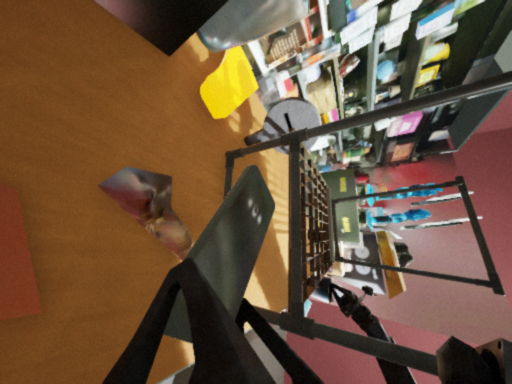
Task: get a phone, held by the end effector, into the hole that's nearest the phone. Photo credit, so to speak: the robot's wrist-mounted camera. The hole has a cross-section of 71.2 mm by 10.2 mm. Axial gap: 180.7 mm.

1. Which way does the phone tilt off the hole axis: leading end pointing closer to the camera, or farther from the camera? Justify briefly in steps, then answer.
If it were straight, the phone would be seen about 48° from end-on
It's seen about 46° from end-on
Its back end leans 48 - 46 = 2° closer to the camera, so its leading end points farther from the camera
=> farther
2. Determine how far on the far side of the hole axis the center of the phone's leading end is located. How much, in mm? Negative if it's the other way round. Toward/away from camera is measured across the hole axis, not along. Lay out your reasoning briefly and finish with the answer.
Leading end at [263, 185], hole at [290, 130]
Gap along the axis ≈ 180.7 mm
Pushed straight in, it lands at [290, 121]
Its miss has a component of 8.9 px closer to the camera
Scale that way ≈ 0.5 px/mm
Offset = 8.9 / 0.5 = 17.8 mm
=> -17.8
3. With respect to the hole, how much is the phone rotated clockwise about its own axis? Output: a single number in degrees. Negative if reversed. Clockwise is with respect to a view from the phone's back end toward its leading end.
0
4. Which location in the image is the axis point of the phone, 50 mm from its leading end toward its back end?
[248, 217]
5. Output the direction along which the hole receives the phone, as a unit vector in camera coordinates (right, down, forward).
[0.32, -0.71, 0.63]
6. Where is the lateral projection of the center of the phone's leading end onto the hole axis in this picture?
[264, 195]
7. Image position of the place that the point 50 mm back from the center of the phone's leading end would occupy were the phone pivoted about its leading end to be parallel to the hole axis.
[249, 218]
